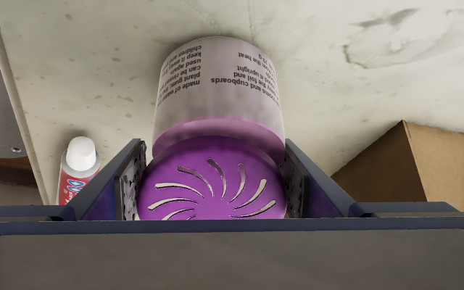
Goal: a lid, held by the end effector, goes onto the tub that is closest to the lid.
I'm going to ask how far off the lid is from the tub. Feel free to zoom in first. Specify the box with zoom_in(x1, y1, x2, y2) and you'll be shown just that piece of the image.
zoom_in(60, 0, 320, 260)
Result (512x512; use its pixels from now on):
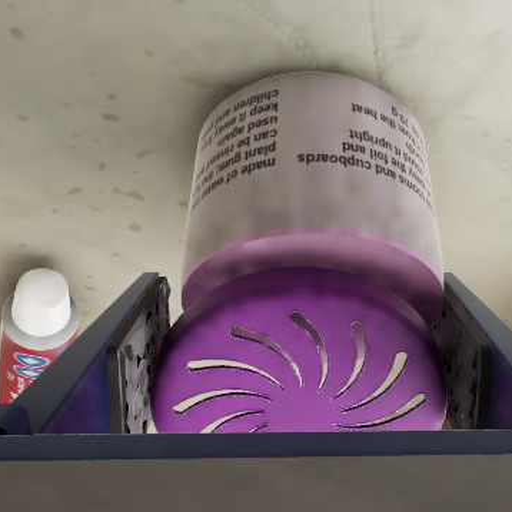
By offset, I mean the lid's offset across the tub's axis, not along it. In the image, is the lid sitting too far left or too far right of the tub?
Left
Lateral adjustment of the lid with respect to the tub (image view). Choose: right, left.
Right
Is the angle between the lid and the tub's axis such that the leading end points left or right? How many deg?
Left, 1°
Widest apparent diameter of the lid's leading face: 289 px
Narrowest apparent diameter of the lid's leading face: 221 px
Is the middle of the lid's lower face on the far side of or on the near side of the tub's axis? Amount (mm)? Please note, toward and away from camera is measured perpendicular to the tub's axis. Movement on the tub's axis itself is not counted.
Far side, 8.9 mm
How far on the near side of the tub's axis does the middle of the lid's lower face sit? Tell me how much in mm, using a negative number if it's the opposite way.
-8.9
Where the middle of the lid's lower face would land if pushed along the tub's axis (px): [300, 327]
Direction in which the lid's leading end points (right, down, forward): [-0.05, -0.54, 0.84]
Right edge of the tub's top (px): [443, 307]
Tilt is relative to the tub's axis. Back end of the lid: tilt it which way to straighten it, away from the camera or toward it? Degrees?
Away from the camera, 26°
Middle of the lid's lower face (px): [300, 388]
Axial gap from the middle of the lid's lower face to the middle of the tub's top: 15.1 mm
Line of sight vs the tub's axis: 60°
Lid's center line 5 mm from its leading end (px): [300, 404]
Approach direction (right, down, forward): [-0.02, -0.85, 0.52]
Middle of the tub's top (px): [313, 308]
